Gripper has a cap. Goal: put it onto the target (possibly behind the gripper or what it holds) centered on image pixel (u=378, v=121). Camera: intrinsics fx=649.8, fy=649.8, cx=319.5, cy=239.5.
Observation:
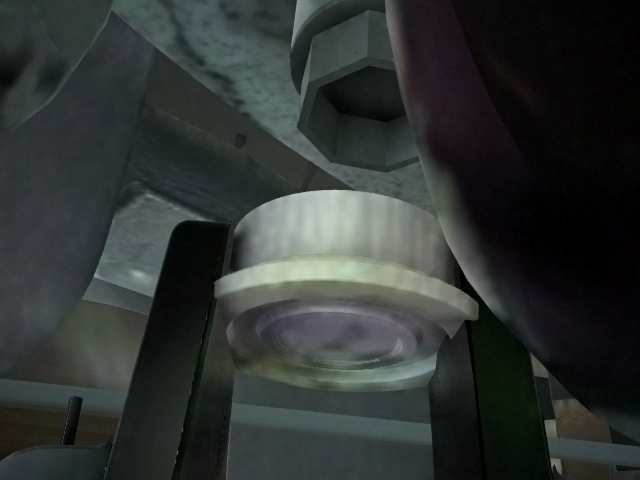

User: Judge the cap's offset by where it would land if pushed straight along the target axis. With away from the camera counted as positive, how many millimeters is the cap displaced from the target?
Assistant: 1.7 mm
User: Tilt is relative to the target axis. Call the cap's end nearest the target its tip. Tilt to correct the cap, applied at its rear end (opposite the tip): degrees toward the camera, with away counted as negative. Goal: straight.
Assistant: 1.7°
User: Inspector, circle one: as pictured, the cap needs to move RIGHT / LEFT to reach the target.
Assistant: Right
